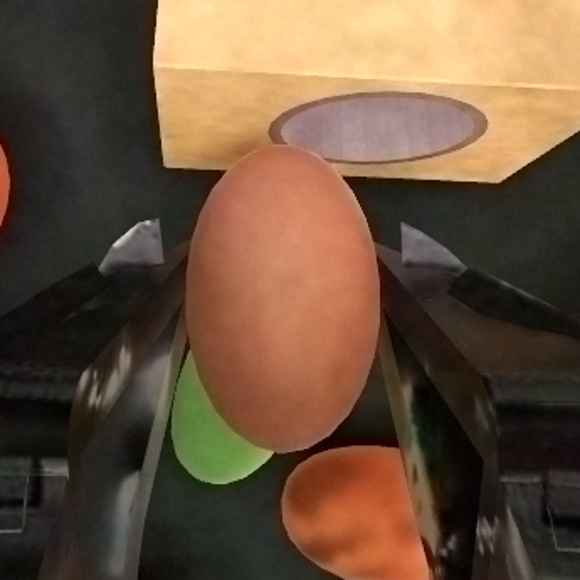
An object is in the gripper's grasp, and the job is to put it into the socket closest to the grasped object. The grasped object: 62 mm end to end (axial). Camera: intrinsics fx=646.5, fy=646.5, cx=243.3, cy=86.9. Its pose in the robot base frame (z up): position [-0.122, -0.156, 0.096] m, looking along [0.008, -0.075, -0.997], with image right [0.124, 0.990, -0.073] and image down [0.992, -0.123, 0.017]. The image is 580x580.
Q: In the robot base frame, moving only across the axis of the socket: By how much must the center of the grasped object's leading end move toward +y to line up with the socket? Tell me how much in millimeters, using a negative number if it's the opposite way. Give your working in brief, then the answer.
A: Move to the right ≈ 21.7 mm, along [0.09, 0.99, 0.05]
Move further from the camera ≈ 0.8 mm, along [0.44, 0.01, -0.90]
y: 21.7 × 0.99 + 0.8 × 0.01 = 21.5 mm
So: 21.5

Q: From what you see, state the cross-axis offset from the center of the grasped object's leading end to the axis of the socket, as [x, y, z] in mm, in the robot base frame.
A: [2.2, 21.6, 0.5]

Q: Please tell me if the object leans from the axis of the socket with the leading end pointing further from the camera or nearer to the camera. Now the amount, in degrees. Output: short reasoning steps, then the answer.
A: If it were straight, the object would be seen about 71° from end-on
It's seen about 64° from end-on
Its back end leans 71 - 64 = 7° nearer to the camera, so its leading end points further from the camera
So: further, 7°

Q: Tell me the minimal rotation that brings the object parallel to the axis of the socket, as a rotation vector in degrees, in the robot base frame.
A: [1, 6, 0]

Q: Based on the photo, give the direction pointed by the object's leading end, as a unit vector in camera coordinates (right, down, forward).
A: [0.03, -0.86, 0.52]

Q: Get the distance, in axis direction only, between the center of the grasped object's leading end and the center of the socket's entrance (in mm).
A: 3.8 mm

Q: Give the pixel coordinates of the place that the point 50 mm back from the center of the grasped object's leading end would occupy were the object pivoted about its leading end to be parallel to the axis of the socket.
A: (282, 384)

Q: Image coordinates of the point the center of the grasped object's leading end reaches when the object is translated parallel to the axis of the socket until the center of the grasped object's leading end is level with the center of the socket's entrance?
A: (282, 134)
